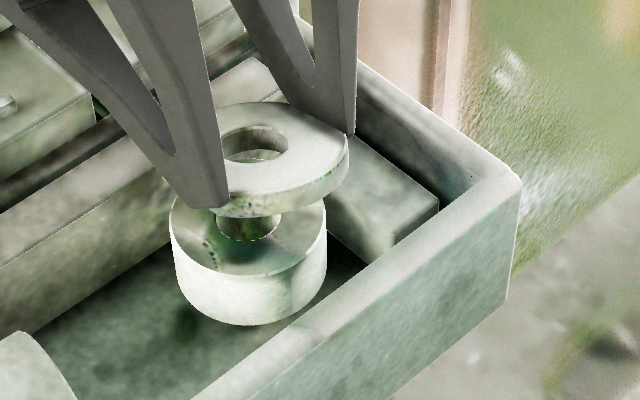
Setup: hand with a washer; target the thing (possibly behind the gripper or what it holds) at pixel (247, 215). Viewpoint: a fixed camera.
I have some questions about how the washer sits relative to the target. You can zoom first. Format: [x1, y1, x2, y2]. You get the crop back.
[70, 30, 410, 370]
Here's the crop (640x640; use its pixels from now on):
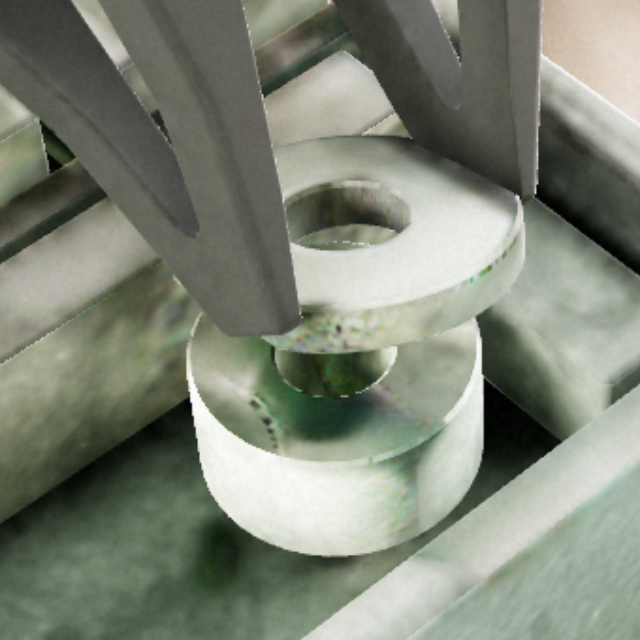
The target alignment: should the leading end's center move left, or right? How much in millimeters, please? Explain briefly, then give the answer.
Leading end at [349, 261], target at [333, 348]
Gap along the axis ≈ 16.4 mm
Pushed straight on, it lands at [355, 343]
Its miss has a component of 22.6 px right
Scale that way ≈ 7.37 px/mm
Offset = 22.6 / 7.37 = 3.1 mm
So: left, 3.1 mm
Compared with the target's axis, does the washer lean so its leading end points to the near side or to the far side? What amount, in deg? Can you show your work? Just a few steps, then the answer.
If it were straight, the washer would be seen about 43° from end-on
It's seen about 60° from end-on
Its upper end leans 60 - 43 = 17° to the far side, so its leading end points to the near side
So: near side, 17°
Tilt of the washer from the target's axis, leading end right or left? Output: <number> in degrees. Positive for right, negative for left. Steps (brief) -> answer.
Leading end at [349, 261]
10 mm back along its center line: [343, 194]
If it were straight, that would be at [345, 208]
The difference has a component of 1.0 px left
At about 7.79 px/mm, that's 1.0 / 7.79 = 0.1 mm
Its upper end leans asin(0.1 / 10) = 1° that way, so its leading end points right
So: 1
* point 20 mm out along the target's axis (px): [324, 248]
